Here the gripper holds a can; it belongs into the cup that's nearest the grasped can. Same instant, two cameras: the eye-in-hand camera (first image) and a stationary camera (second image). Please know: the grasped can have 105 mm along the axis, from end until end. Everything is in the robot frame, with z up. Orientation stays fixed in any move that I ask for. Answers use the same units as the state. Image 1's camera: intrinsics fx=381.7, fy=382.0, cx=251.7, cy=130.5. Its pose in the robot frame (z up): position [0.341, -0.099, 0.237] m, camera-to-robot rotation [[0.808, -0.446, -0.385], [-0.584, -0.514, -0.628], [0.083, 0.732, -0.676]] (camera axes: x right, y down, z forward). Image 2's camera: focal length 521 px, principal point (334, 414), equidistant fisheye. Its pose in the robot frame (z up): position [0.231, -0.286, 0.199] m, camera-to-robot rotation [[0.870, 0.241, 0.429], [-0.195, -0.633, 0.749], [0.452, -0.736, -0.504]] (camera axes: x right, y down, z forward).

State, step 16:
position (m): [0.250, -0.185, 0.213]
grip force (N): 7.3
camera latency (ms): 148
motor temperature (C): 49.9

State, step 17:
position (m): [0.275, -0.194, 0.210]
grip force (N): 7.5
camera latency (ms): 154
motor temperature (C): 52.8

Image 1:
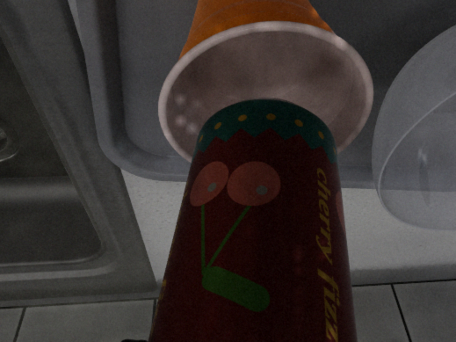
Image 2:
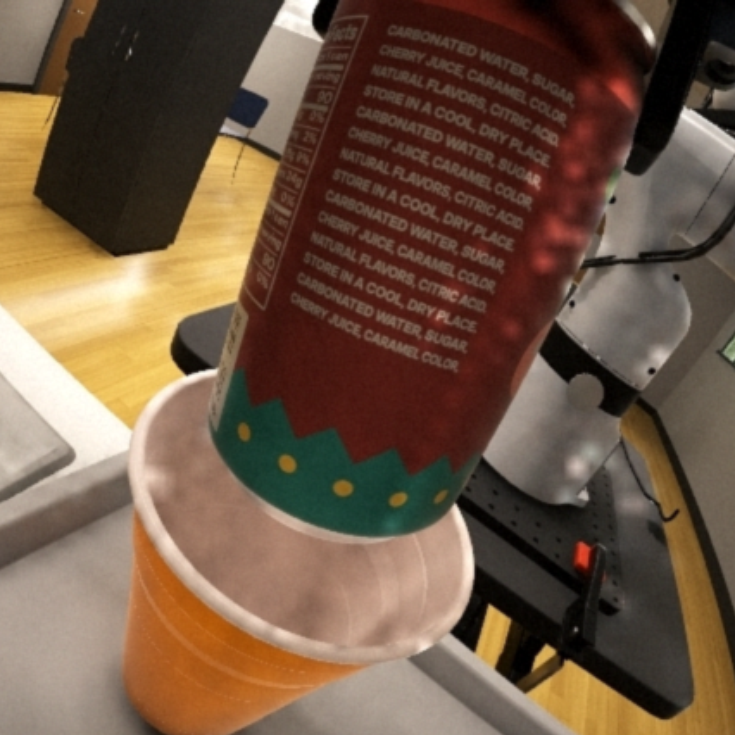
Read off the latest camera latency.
154 ms
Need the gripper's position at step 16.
[0.250, -0.185, 0.213]
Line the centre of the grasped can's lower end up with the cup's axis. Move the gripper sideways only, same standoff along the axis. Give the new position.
[0.278, -0.191, 0.210]
